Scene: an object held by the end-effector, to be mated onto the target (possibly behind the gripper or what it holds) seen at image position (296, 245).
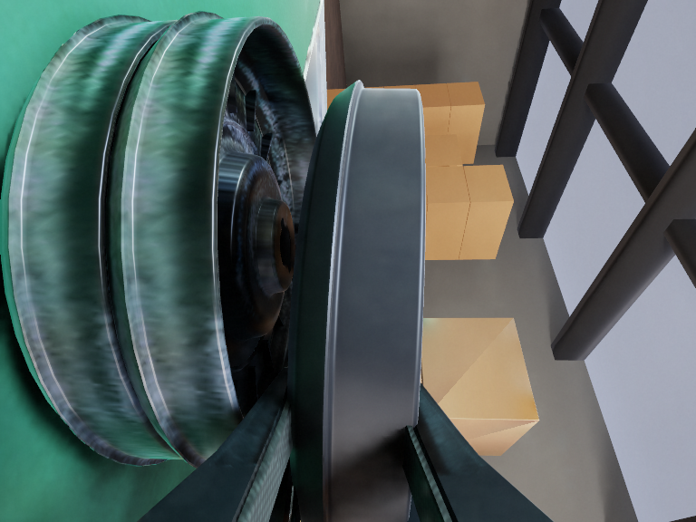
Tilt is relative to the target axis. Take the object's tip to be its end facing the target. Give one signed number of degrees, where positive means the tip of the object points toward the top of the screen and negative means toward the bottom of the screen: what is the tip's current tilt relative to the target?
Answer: 3
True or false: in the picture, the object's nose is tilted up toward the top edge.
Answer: True
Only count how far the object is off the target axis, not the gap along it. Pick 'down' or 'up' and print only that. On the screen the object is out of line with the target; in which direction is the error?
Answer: down
